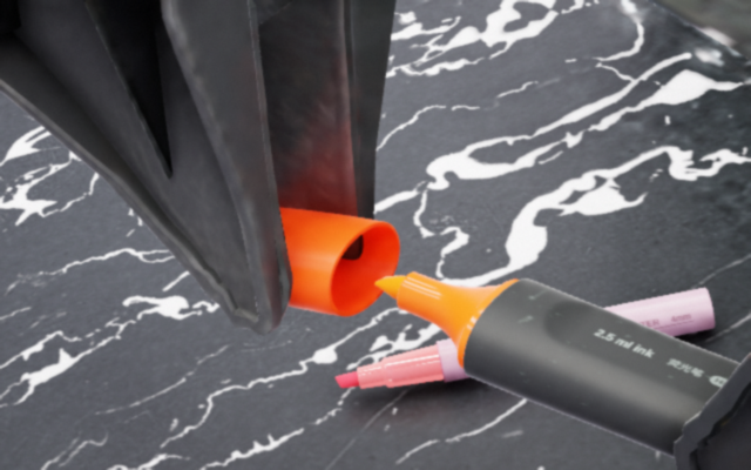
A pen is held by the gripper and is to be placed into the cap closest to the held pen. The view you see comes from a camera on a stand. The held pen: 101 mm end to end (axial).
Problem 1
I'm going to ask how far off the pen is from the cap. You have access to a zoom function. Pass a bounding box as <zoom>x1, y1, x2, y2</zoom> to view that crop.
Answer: <zoom>220, 120, 480, 380</zoom>
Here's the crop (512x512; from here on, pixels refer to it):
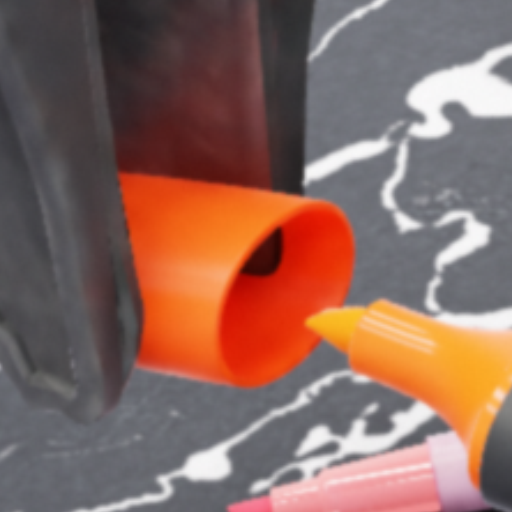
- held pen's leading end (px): x=314, y=314
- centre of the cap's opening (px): x=286, y=294
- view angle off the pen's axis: 65°
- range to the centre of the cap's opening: 41.5 cm
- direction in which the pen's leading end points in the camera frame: [-0.84, -0.33, 0.43]
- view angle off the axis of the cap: 58°
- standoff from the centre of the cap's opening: 0.0057 m
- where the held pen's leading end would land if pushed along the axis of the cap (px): x=267, y=306
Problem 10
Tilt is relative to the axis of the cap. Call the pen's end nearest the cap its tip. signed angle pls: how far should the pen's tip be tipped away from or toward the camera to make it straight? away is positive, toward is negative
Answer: +6°
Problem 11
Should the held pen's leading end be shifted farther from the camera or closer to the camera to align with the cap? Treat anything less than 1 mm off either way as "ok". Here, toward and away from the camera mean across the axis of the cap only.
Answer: farther
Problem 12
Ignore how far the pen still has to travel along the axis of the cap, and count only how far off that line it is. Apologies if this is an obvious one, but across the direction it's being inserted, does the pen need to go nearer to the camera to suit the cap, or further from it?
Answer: further
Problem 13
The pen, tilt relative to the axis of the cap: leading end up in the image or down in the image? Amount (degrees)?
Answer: up, 10°
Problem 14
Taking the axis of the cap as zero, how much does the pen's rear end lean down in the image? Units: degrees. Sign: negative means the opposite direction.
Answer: 10
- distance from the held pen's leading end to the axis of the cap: 0.0036 m
